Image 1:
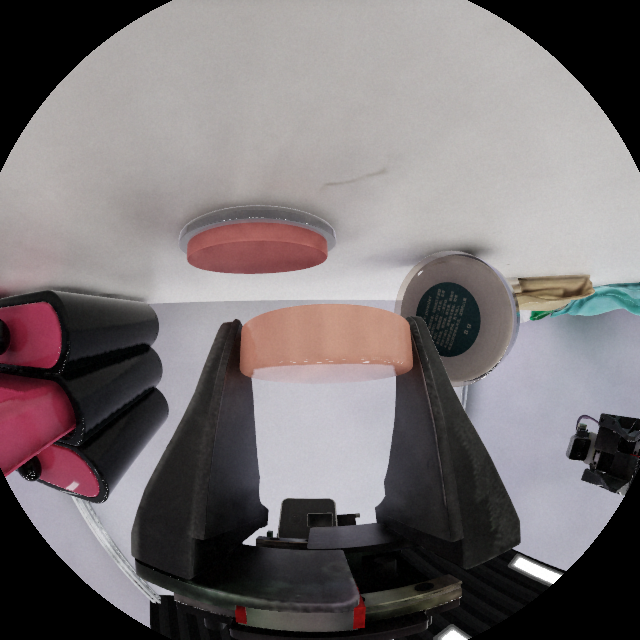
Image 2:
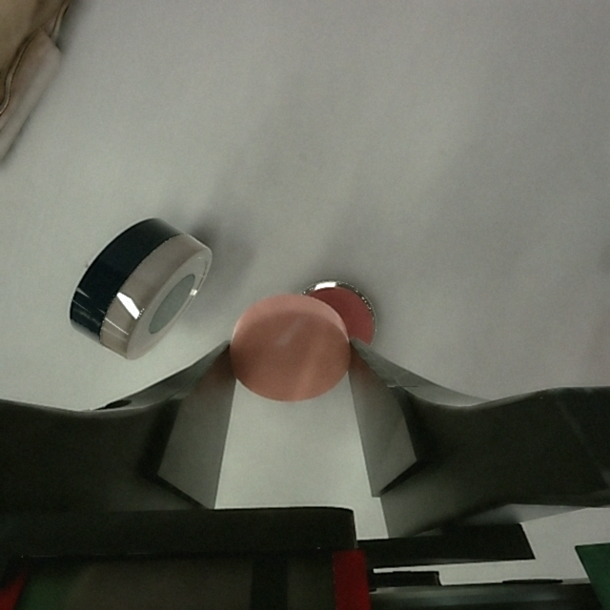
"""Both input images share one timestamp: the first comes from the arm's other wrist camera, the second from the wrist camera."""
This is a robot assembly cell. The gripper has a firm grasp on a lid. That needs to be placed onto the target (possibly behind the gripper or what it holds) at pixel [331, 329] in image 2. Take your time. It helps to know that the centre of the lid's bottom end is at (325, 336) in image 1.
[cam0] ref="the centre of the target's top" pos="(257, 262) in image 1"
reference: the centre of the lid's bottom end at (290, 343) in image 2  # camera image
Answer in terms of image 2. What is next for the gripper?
Tilt the lid's tail end 21° toward the viewer, pivoting on its leading end. Move the lid 22.5 mm to the right and 3.4 mm away from the viewer. Then push it straight on.
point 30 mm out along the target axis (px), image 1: (259, 350)
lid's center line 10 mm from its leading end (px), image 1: (326, 365)
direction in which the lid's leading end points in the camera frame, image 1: [-0.01, -0.94, 0.34]
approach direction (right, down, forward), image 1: [-0.03, -1.00, -0.02]
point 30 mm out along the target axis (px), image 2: (337, 346)
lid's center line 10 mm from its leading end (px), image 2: (290, 356)
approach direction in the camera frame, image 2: [-0.01, -0.19, 0.98]
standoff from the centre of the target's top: 26.1 mm
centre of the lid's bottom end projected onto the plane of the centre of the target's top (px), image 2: (292, 328)
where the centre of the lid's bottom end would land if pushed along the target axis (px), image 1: (323, 259)
